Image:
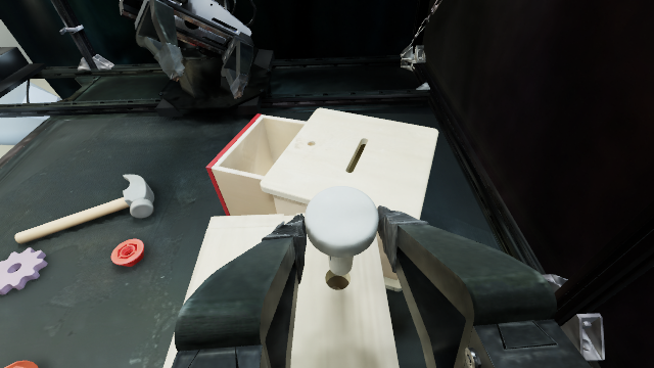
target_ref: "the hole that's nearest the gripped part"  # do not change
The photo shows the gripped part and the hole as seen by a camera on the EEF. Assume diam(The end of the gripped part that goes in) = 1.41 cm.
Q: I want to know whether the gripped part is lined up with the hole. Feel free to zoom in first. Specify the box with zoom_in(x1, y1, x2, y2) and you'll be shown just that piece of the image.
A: zoom_in(260, 170, 400, 310)
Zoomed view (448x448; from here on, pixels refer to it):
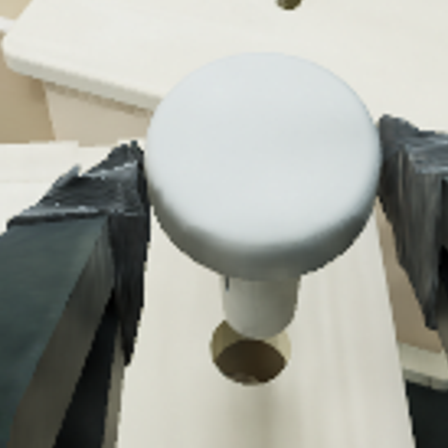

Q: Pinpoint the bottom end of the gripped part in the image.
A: (259, 304)

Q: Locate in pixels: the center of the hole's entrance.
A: (250, 346)

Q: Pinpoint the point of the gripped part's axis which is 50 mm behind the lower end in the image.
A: (262, 161)

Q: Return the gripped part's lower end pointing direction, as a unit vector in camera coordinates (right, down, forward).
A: [0.03, 0.62, 0.78]

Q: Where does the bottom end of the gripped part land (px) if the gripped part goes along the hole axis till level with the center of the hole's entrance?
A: (258, 360)

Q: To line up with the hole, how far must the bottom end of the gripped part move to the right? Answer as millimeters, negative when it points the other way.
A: -1.6

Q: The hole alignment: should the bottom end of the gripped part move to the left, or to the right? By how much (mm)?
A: left, 1.6 mm

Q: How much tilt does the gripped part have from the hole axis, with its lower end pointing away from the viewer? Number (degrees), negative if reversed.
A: 7

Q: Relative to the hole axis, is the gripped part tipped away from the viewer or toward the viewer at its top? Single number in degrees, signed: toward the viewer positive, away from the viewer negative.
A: 7
